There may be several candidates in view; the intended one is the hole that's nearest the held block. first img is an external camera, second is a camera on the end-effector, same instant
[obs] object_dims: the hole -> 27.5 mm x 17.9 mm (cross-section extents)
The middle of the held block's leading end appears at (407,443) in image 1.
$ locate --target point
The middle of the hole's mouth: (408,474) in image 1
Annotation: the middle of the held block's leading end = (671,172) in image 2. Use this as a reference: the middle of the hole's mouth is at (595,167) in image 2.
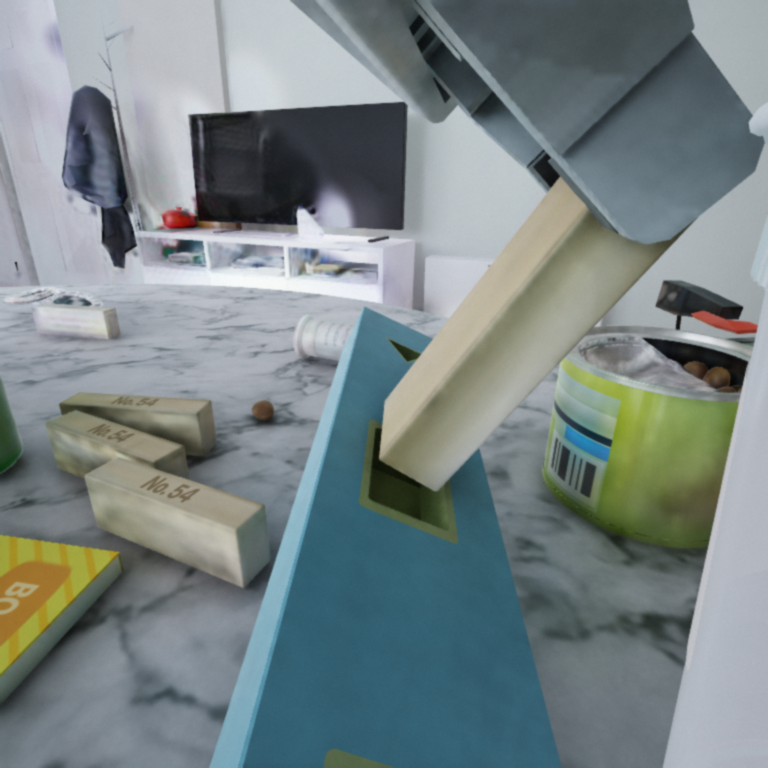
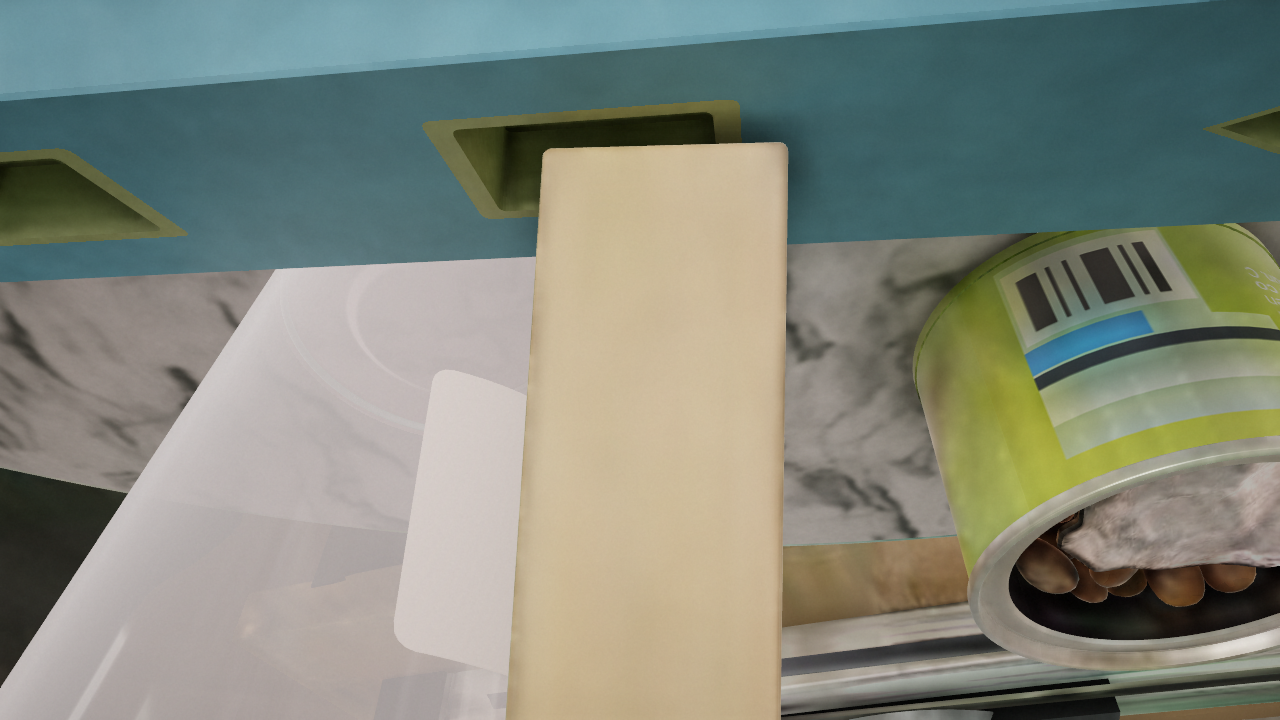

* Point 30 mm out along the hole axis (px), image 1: (477,362)
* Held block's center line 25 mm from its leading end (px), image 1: (474,365)
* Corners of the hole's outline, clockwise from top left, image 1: (375,426), (440,454), (449,532), (368,499)
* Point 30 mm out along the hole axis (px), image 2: (585,426)
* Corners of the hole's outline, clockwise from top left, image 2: (449,130), (712,111), (721,199), (500,211)
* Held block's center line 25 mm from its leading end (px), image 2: (662,400)
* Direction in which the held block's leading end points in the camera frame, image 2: [0.04, -0.98, 0.17]
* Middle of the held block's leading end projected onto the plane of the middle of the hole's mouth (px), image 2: (671,156)
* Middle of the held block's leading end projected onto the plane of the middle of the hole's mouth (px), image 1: (404,450)

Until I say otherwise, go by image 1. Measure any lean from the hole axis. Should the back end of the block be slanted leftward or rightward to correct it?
It should be slanted leftward.

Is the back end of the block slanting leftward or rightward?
It slants rightward.

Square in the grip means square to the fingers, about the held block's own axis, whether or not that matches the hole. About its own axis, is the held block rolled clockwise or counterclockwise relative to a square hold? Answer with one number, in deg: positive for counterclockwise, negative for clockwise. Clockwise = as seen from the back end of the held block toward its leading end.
9

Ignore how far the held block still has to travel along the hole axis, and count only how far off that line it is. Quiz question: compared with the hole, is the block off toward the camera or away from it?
Away from it

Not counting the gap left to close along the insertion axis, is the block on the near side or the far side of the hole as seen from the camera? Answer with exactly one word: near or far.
far

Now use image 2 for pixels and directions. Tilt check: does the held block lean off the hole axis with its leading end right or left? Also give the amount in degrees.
Right, 1°

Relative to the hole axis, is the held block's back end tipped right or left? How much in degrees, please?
Left, 1°

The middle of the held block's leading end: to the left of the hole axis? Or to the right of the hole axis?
Right

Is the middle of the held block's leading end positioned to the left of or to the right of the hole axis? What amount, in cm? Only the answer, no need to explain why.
Right, 0.8 cm

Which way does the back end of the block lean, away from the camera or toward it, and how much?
Away from the camera, 8 degrees.
